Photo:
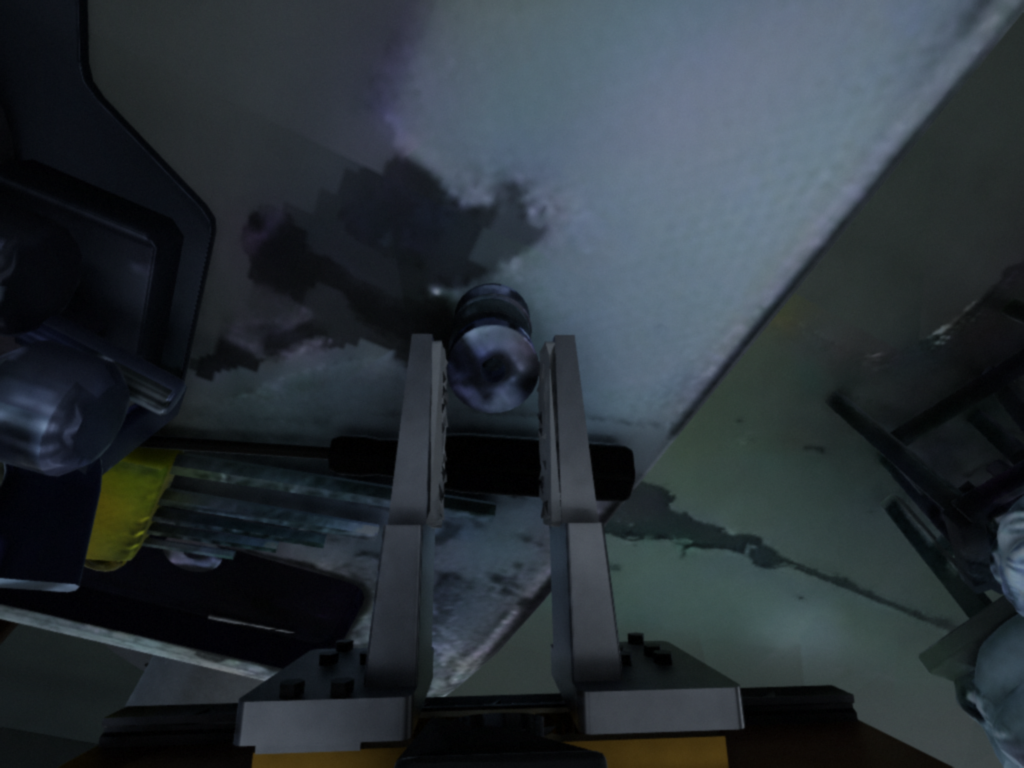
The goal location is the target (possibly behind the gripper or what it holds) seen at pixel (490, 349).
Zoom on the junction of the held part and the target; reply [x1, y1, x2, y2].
[390, 260, 550, 420]
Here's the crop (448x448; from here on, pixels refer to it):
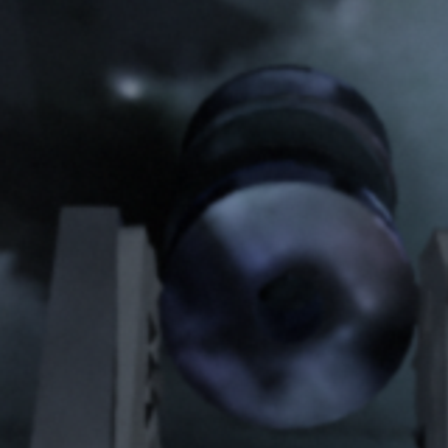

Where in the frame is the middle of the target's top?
(282, 251)

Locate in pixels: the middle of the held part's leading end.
(287, 279)

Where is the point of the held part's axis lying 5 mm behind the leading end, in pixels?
(287, 296)

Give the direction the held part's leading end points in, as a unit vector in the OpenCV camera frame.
[-0.05, -0.33, 0.94]

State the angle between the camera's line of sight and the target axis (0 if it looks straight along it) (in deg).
26

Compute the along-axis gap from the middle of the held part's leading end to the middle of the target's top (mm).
5.4

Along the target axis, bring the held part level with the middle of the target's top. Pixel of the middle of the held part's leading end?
(286, 253)

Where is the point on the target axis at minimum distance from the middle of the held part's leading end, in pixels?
(282, 277)

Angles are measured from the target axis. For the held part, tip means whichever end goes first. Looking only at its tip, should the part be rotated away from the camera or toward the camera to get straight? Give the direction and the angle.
Toward the camera, 11°

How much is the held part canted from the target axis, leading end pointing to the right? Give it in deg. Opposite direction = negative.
-1
